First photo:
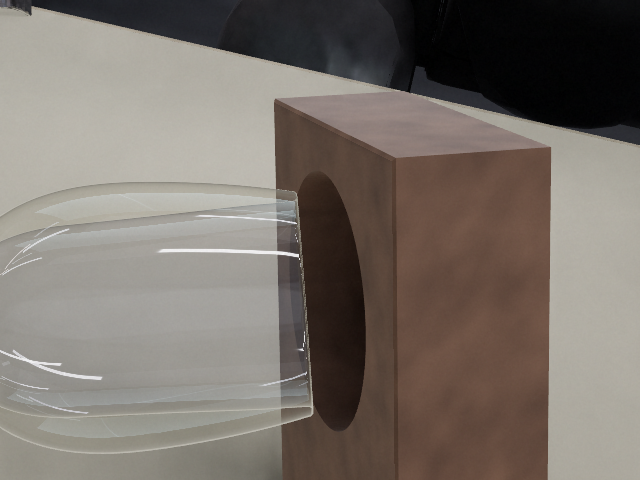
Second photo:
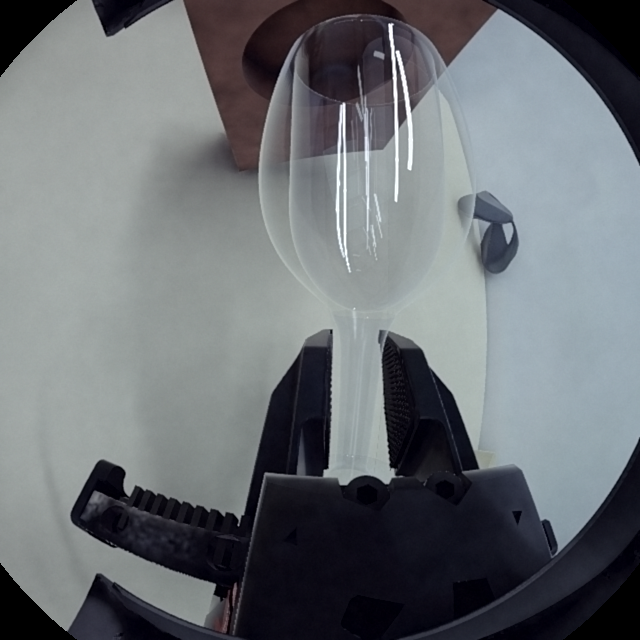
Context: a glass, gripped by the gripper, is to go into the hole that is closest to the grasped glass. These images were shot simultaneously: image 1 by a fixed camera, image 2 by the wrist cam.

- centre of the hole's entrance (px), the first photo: (325, 301)
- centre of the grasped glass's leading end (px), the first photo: (305, 303)
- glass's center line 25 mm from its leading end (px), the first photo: (208, 310)
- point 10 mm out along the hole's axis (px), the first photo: (288, 304)
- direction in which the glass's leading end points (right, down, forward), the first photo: [1.00, -0.08, 0.02]
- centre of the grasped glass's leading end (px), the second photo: (365, 67)
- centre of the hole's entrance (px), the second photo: (330, 59)
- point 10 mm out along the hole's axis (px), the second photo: (337, 74)
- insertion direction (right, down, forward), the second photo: [-0.23, -0.97, -0.12]
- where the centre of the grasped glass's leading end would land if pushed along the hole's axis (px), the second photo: (358, 54)
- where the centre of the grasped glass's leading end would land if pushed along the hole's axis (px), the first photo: (337, 300)
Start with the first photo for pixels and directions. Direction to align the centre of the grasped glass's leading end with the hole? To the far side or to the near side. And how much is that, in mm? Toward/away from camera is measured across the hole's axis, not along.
11.4 mm to the far side
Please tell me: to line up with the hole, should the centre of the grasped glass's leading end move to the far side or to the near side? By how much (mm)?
11.4 mm to the far side
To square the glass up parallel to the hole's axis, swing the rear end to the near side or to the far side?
near side
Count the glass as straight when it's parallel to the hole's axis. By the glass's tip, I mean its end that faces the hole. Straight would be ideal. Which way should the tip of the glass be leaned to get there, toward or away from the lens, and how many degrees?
Away from the lens, 15°
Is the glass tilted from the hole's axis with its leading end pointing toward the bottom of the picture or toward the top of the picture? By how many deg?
1 degree down
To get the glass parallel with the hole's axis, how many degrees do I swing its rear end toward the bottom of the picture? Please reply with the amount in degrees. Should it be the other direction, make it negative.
1
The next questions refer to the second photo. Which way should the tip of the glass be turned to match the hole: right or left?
Left
